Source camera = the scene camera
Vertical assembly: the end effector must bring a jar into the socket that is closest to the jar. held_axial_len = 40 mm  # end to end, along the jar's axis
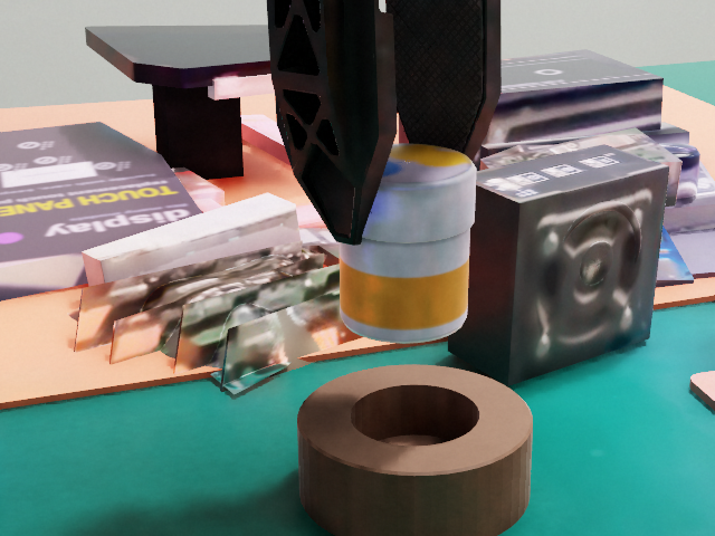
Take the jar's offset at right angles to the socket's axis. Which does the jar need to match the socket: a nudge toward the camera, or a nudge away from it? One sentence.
It needs a nudge toward the camera.
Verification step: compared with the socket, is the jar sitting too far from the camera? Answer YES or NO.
YES
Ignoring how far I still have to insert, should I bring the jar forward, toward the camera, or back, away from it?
I should bring it forward.
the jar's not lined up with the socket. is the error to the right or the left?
to the left
